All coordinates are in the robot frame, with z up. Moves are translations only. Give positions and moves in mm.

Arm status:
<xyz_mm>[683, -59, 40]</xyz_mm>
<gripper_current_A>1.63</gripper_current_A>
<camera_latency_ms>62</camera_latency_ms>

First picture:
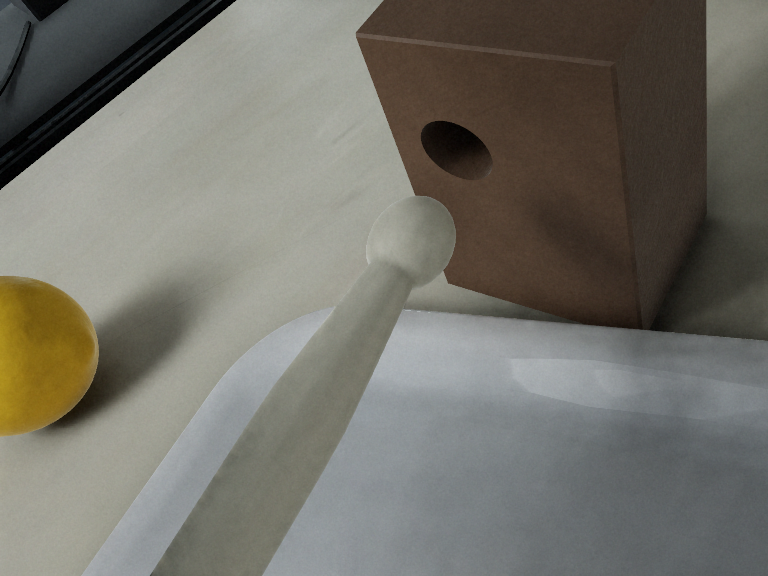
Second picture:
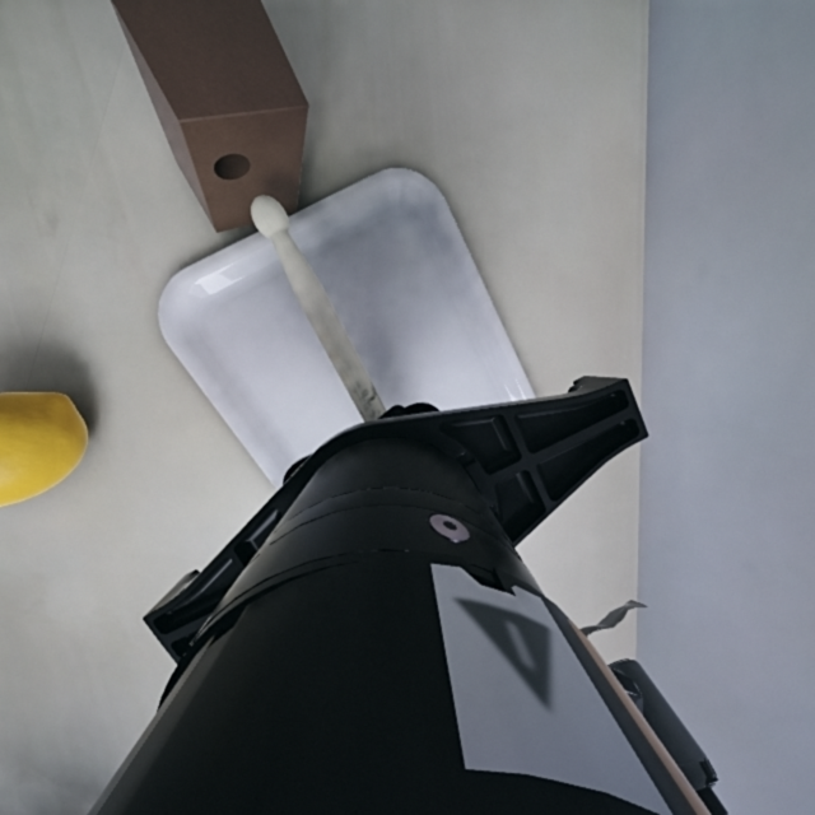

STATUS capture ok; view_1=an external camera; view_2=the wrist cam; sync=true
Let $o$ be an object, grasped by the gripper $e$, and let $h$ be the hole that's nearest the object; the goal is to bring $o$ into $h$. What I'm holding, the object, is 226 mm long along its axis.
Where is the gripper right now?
[683, -59, 40]
